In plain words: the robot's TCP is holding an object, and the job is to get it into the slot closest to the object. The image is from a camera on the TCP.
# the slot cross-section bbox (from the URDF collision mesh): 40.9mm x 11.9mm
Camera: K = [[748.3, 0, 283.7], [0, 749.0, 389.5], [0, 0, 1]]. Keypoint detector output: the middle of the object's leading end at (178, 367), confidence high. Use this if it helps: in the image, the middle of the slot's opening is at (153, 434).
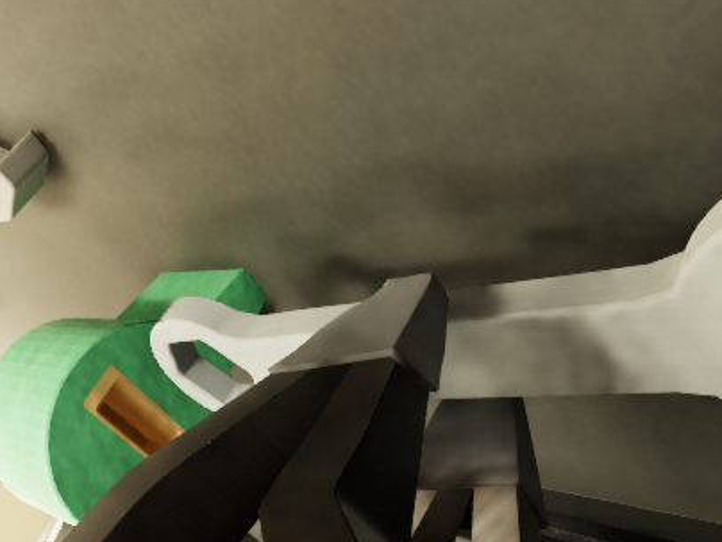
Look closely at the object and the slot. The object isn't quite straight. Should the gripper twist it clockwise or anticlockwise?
anticlockwise
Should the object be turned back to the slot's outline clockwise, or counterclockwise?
counterclockwise
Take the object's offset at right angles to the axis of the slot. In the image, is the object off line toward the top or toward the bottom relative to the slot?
Toward the top
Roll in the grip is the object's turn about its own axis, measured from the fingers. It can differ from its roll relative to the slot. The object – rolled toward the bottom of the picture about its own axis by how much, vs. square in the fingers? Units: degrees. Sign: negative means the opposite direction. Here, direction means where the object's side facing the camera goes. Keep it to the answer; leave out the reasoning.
-5
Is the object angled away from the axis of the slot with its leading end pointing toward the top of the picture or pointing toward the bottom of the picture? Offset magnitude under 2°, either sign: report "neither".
Down
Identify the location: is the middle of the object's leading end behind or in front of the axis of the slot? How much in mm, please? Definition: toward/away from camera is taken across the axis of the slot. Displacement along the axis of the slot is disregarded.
11 mm in front
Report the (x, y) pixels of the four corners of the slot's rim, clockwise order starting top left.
(118, 376), (206, 455), (186, 486), (94, 410)
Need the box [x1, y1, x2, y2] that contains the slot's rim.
[94, 376, 206, 486]
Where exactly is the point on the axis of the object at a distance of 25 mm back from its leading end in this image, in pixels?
(238, 363)
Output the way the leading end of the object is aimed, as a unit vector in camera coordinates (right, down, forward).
[-0.69, 0.02, 0.73]
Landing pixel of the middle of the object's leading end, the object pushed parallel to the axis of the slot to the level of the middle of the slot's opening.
(135, 362)
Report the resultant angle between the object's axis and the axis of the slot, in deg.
7
